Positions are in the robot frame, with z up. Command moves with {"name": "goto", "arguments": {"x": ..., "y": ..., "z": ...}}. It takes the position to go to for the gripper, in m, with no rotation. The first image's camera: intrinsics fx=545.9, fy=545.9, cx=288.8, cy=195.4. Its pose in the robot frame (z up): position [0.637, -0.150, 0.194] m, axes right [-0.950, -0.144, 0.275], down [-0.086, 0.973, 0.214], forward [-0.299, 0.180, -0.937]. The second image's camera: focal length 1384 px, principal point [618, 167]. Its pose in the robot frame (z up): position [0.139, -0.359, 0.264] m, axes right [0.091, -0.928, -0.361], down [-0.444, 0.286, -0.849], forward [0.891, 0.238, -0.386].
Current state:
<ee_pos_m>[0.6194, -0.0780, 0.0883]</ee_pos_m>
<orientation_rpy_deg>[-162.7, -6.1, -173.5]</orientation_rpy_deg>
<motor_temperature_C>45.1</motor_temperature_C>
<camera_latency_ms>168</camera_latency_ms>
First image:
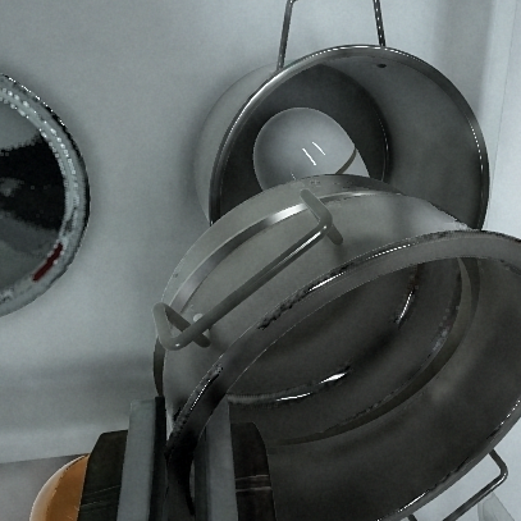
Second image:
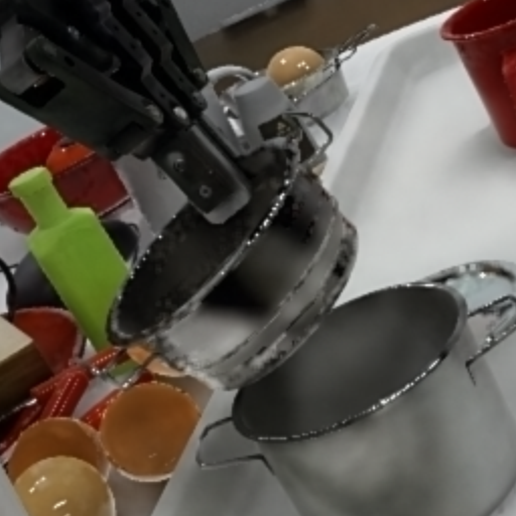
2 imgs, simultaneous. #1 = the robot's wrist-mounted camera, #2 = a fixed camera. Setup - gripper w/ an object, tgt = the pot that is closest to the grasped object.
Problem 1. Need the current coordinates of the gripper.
[0.6194, -0.0780, 0.0883]
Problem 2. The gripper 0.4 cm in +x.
{"name": "goto", "arguments": {"x": 0.6234, "y": -0.0780, "z": 0.0883}}
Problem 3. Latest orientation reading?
[-162.7, -6.1, -173.5]
